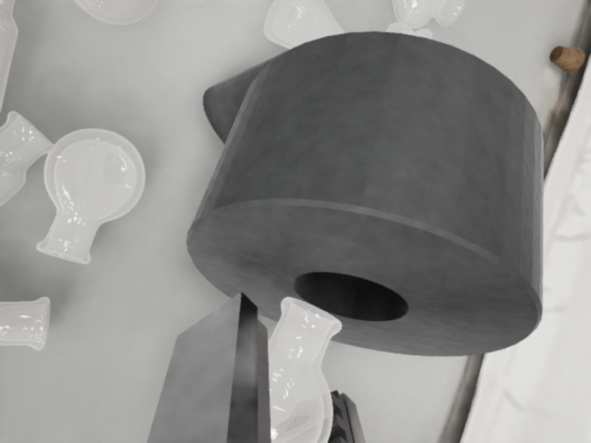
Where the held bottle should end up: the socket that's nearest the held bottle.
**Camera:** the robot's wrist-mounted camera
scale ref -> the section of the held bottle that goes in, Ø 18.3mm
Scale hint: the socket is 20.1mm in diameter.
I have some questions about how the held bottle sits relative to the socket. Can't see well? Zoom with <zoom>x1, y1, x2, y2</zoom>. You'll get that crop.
<zoom>170, 83, 530, 443</zoom>
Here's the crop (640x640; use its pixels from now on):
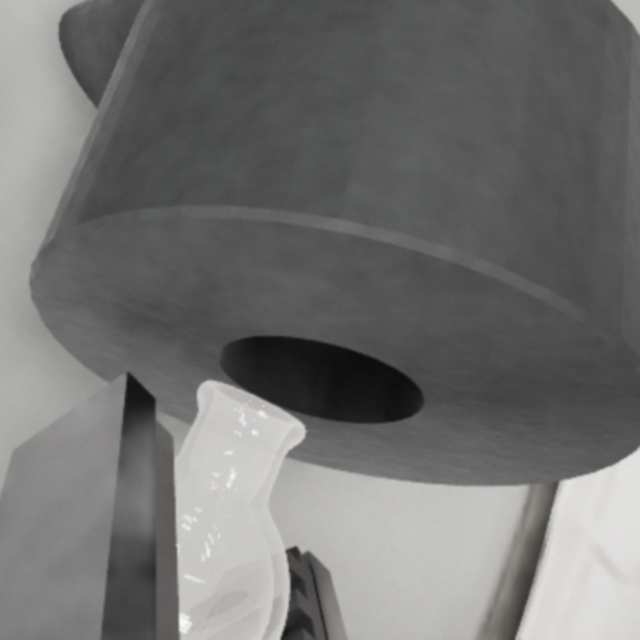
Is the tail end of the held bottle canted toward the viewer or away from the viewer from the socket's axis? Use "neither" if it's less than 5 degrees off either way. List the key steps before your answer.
If it were straight, the held bottle would be seen about 72° from end-on
It's seen about 83° from end-on
Its tail end leans 83 - 72 = 11° away from the viewer, so its leading end points toward the viewer
Final answer: Away
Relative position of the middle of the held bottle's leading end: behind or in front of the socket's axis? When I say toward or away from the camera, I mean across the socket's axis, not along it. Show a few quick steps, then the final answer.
Leading end at [255, 402], socket at [318, 383]
Gap along the axis ≈ 5.6 mm
Pushed straight in, it lands at [270, 344]
Its miss has a component of 26.6 px toward the viewer
Scale that way ≈ 3.93 px/mm
Offset = 26.6 / 3.93 = 6.8 mm
Final answer: In front
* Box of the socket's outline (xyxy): [218, 336, 424, 423]
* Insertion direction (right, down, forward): [0.25, -0.85, 0.47]
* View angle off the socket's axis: 70 degrees
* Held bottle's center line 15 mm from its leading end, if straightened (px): [210, 581]
